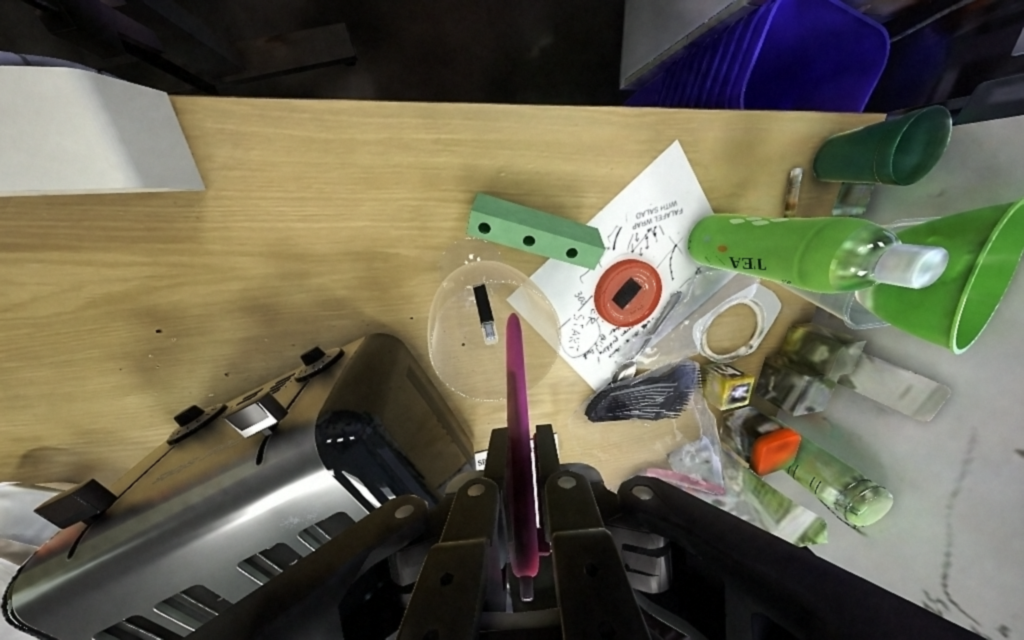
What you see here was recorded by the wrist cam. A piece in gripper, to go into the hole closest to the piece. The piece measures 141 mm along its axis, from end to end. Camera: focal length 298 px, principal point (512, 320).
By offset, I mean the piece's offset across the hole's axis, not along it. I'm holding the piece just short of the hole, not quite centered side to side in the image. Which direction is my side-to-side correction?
Rightward.
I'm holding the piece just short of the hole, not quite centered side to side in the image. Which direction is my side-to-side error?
Leftward.
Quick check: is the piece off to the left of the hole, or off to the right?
It's off to the left.
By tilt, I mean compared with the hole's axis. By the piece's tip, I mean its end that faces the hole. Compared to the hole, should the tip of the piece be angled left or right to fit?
Right.
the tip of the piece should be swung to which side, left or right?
right
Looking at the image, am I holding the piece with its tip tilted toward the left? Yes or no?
Yes
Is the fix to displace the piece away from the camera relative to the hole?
Yes
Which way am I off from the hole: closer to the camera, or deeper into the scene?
Closer to the camera.
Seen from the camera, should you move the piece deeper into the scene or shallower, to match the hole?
Deeper
